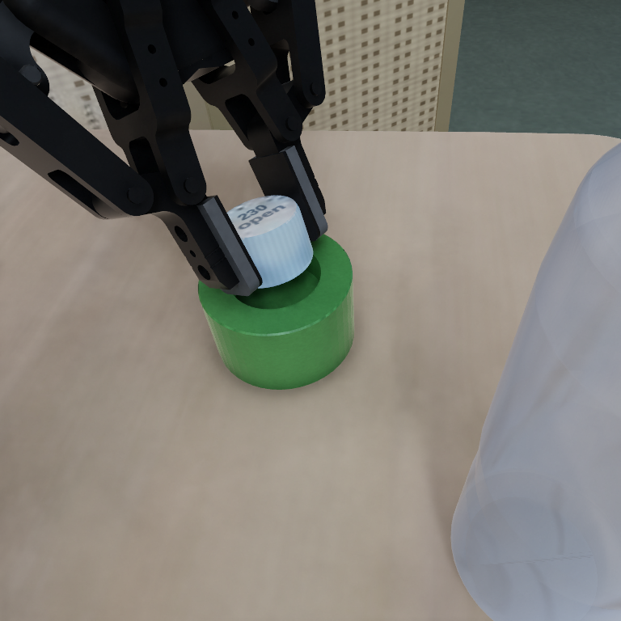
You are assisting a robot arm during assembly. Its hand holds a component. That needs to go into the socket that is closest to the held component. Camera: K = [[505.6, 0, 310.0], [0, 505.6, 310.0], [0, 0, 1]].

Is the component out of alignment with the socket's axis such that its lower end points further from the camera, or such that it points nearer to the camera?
Nearer
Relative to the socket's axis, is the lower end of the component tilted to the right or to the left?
Right
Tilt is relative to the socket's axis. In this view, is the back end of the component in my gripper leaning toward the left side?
Yes
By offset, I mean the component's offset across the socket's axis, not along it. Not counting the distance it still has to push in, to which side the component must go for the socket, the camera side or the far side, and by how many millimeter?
To the camera side, 1 mm.
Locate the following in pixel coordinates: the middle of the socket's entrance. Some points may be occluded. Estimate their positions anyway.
[274, 274]
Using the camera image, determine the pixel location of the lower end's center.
[273, 263]
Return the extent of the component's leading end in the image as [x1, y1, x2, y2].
[233, 240, 313, 289]
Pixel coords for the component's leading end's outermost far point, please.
[270, 243]
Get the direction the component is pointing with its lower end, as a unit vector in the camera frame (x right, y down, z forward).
[0.24, 0.76, 0.61]
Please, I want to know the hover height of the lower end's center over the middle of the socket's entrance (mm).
5
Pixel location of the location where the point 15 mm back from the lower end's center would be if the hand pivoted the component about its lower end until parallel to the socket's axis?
[267, 234]
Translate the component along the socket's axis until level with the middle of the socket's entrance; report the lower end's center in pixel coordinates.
[275, 272]
